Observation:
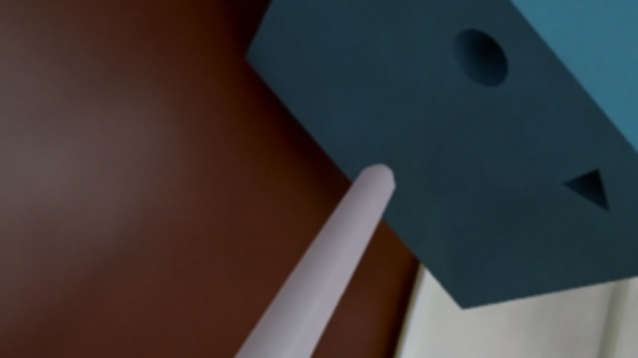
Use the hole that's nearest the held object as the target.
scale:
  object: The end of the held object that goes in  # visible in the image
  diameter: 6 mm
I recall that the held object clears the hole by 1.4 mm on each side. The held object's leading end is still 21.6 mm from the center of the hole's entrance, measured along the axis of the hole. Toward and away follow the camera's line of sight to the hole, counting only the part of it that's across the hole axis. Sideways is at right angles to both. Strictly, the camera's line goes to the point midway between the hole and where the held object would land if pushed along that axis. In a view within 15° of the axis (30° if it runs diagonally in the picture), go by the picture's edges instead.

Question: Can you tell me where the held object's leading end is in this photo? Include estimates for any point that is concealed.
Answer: (383, 171)
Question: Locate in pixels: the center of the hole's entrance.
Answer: (480, 58)
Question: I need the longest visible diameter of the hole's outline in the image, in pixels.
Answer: 66
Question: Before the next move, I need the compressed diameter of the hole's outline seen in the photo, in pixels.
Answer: 45
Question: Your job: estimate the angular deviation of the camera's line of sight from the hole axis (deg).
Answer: 49
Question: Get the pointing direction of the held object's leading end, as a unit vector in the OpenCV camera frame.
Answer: [0.43, -0.71, 0.56]
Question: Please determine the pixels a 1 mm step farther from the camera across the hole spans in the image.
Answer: 5.1
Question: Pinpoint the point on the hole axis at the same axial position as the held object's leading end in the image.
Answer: (375, 150)
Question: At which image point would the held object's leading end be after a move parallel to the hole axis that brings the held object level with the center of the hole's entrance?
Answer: (485, 79)
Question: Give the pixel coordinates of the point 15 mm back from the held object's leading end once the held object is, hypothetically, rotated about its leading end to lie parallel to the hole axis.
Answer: (296, 250)
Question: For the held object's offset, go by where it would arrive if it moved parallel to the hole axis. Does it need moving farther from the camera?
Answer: No.
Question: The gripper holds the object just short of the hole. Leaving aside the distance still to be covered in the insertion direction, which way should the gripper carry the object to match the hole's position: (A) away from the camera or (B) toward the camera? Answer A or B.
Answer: B
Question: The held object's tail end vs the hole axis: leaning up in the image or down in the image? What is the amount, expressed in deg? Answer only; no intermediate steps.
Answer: 14° down
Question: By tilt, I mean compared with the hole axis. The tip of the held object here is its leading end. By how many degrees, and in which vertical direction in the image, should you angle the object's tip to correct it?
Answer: 14° down
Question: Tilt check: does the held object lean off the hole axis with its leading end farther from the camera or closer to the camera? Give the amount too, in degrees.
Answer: 9° farther
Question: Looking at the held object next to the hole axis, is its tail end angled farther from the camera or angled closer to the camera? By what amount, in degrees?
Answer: 9° closer
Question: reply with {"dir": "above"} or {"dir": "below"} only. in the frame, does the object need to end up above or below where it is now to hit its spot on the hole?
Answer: {"dir": "above"}
